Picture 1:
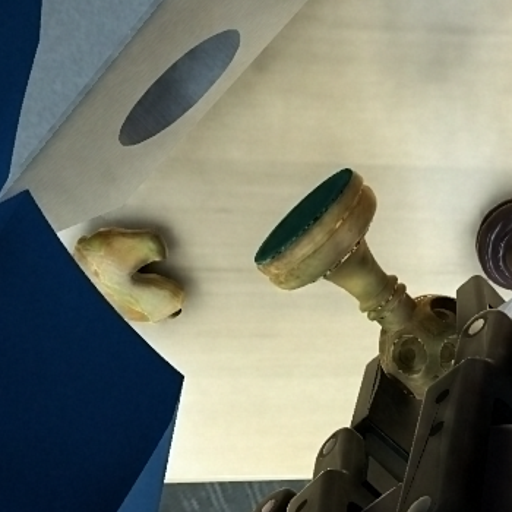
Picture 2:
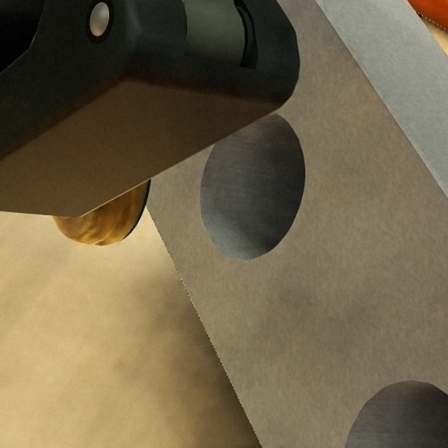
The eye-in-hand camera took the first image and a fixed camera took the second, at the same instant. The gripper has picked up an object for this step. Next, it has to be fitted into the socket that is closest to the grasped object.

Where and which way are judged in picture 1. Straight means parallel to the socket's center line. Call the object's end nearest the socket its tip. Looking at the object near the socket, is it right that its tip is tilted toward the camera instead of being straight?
Yes
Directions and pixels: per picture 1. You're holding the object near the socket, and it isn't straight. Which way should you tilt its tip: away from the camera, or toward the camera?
away
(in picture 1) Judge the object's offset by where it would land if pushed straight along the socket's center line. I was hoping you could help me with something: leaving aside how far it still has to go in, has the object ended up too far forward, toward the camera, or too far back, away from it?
back
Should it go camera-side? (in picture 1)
Yes.
